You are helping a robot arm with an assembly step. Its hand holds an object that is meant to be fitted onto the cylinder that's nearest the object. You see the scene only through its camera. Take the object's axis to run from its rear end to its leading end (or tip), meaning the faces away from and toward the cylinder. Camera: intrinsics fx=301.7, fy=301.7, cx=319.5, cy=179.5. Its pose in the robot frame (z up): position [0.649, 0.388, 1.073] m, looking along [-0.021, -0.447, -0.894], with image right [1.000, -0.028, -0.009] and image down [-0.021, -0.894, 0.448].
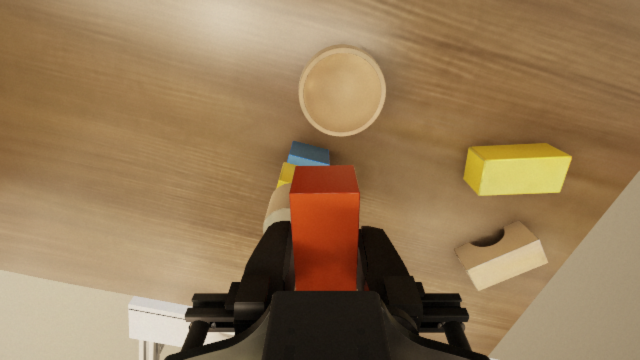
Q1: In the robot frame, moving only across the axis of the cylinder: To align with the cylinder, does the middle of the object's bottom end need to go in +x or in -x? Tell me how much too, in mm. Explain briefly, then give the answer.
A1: Move right ≈ -18.8 mm, along [0.99, -0.12, 0.00]
Move away from the camera ≈ 11.6 mm, along [-0.12, -0.99, 0.00]
x: -18.8 × 0.99 + 11.6 × -0.12 = -20.0 mm
=> -x, 20.0 mm
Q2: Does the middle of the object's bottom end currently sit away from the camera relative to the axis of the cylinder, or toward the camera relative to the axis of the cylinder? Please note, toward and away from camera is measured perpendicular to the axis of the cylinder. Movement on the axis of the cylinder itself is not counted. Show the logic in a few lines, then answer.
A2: Leading end at (325, 217), cylinder at (289, 231)
Gap along the axis ≈ 1.6 mm
Pushed straight on, it lands at (325, 216)
Its miss has a component of 17.6 px toward the camera
Scale that way ≈ 1.52 px/mm
Offset = 17.6 / 1.52 = 11.6 mm
=> toward
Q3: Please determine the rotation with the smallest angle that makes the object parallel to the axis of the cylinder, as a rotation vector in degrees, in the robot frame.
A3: [1, 0, 0]
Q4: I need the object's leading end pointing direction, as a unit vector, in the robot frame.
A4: [-0.01, -0.03, -1.00]
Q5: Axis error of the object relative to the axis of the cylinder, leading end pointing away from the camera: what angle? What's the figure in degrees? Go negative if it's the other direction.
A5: 1
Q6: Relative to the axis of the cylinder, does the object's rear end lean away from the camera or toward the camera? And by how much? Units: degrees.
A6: toward, 1°
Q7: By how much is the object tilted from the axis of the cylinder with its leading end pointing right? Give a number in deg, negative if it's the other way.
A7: 0
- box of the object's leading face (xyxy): [294, 164, 354, 262]
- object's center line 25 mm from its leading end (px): (325, 247)
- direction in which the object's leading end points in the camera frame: [0.00, -0.42, 0.91]
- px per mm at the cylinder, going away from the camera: 1.5
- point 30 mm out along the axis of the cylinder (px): (282, 269)
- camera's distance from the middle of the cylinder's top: 17.0 cm
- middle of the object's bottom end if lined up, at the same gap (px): (289, 232)
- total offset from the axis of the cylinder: 22.1 mm
